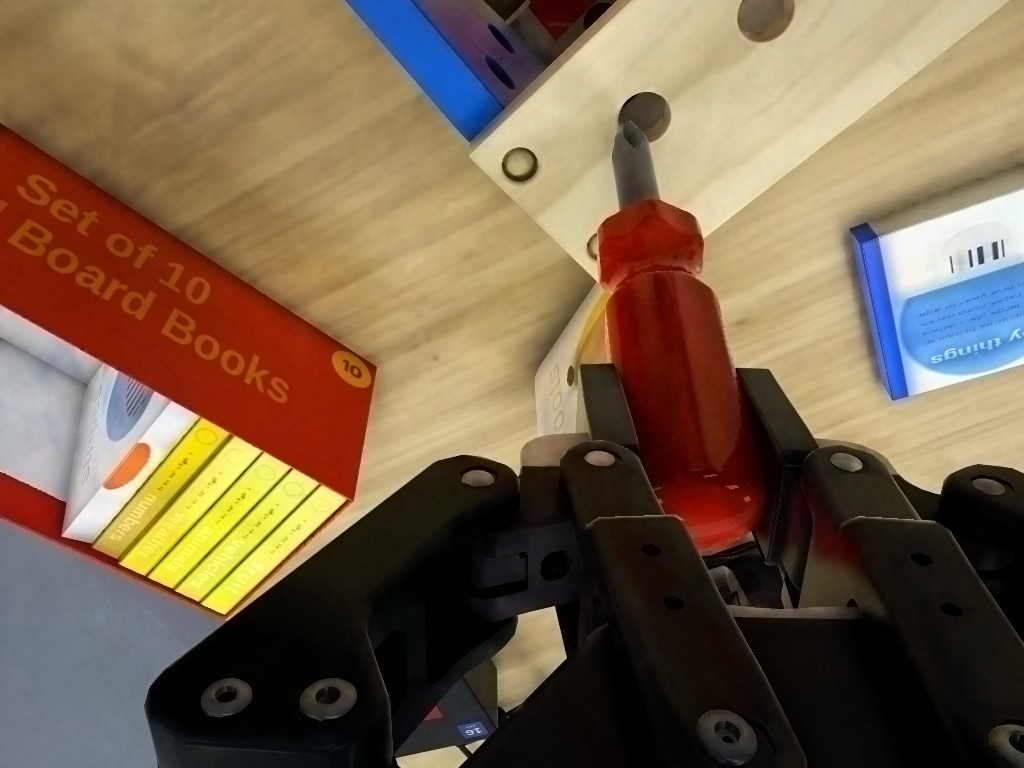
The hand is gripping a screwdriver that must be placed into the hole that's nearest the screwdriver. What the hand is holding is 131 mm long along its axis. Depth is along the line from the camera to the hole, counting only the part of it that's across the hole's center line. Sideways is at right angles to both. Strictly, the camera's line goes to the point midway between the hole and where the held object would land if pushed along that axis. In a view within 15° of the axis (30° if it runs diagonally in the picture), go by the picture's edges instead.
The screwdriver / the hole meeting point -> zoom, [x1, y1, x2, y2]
[530, 20, 690, 180]
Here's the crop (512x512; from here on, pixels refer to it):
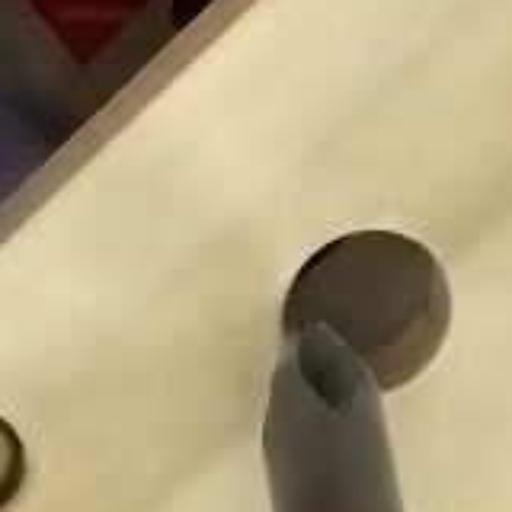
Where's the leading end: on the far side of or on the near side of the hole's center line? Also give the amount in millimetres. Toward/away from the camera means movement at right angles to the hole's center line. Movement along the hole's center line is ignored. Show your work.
Leading end at (307, 339), hole at (366, 315)
Gap along the axis ≈ 6.3 mm
Pushed straight in, it lands at (298, 313)
Its miss has a component of 29.5 px to the near side
Scale that way ≈ 10.83 px/mm
Offset = 29.5 / 10.83 = 2.7 mm
Answer: Near side, 2.7 mm
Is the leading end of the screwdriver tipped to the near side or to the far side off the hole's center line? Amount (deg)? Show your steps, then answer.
Leading end at (307, 339)
20 mm back along its center line: (330, 467)
If it were straight, that would be at (339, 431)
The difference has a component of 31.0 px to the far side
At about 11.48 px/mm, that's 31.0 / 11.48 = 2.7 mm
Its back end leans asin(2.7 / 20) = 8° that way, so its leading end points to the near side
Answer: Near side, 8 deg
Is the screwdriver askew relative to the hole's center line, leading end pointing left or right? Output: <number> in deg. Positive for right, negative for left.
5
